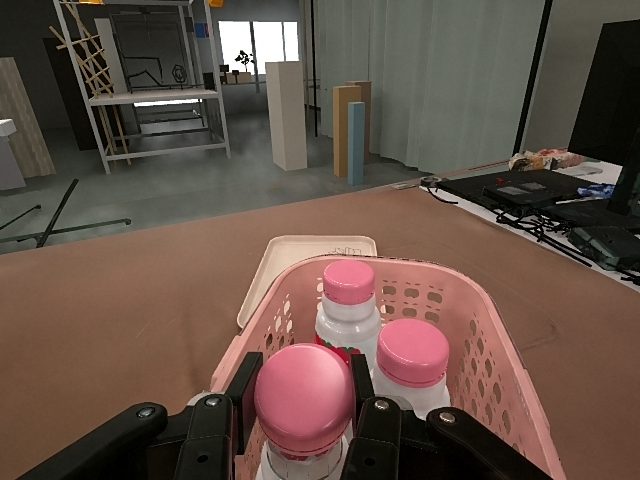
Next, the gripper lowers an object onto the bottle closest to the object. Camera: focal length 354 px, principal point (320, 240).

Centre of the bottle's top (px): (303, 425)
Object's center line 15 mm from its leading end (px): (303, 385)
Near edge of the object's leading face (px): (309, 455)
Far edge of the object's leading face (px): (301, 360)
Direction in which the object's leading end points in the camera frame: [0.01, 0.76, 0.65]
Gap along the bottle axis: 16.5 mm
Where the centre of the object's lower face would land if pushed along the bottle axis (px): (306, 428)
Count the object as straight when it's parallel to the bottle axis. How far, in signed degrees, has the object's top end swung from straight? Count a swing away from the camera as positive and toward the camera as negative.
-14°
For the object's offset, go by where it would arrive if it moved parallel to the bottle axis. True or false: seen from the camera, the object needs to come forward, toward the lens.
False
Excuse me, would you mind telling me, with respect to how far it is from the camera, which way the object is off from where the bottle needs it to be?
Too near the camera
